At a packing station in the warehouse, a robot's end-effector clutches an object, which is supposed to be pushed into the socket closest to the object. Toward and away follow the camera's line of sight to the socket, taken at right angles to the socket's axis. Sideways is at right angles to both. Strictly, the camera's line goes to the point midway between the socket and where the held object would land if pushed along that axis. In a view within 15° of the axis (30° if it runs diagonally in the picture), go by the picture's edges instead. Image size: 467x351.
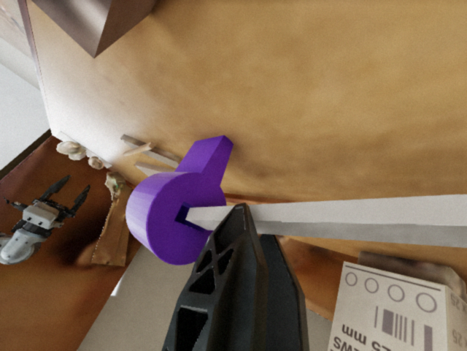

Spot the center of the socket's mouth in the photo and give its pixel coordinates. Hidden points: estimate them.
[194, 217]
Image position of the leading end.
[198, 219]
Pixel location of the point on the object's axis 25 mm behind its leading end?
[227, 219]
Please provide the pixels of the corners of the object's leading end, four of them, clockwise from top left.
[189, 207], [211, 218], [207, 230], [184, 219]
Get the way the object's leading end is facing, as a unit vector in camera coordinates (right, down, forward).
[-0.76, 0.14, 0.63]
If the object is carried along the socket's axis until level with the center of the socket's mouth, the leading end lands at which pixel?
[194, 217]
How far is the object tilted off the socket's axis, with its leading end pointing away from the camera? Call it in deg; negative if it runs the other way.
-1.2
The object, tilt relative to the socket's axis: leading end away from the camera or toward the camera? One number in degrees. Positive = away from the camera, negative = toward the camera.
-1.2
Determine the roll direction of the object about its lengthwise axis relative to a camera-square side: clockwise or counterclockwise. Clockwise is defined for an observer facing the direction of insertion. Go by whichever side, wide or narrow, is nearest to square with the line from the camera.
Clockwise
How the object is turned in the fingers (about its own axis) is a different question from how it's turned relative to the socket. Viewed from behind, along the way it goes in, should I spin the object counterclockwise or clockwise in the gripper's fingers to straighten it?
clockwise
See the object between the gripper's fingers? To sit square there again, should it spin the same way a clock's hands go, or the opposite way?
It should spin the same way as a clock's hands, by 6.7°.
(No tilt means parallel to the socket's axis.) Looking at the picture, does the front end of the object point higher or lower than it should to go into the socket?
lower
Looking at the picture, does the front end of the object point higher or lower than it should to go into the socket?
lower
